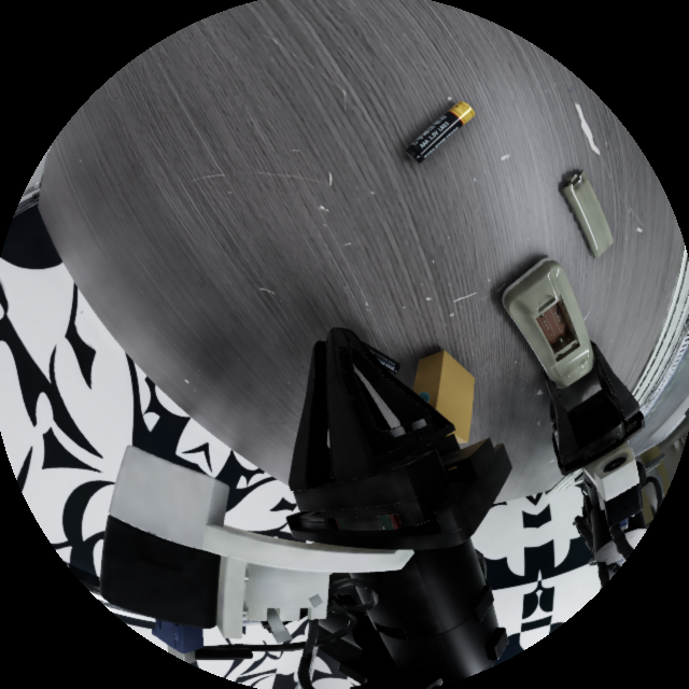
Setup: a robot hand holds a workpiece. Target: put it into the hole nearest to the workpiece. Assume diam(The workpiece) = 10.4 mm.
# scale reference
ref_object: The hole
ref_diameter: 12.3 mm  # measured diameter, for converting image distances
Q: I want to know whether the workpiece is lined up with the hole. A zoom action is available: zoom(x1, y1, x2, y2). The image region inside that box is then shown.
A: zoom(330, 330, 440, 440)
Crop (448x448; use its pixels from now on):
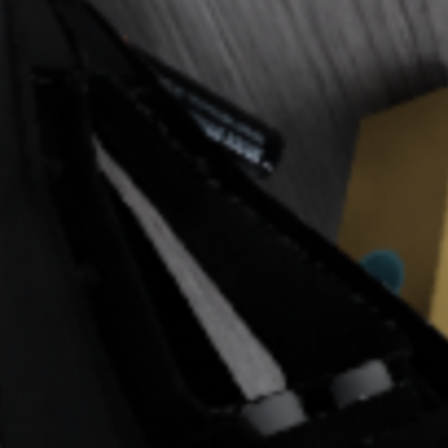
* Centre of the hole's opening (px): (371, 287)
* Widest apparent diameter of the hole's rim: 73 px
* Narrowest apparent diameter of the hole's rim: 46 px
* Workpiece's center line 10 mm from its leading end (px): (220, 131)
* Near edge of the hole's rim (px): (390, 301)
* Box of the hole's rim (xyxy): [343, 254, 399, 320]
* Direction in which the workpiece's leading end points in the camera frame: [0.80, 0.45, 0.40]
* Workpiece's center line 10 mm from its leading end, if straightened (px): (220, 125)
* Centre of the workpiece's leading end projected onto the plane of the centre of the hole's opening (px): (368, 229)
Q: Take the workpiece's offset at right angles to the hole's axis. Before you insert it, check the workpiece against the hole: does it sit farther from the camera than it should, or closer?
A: Farther
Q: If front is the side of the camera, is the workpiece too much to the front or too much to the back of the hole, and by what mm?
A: Too much to the back, 9.6 mm.
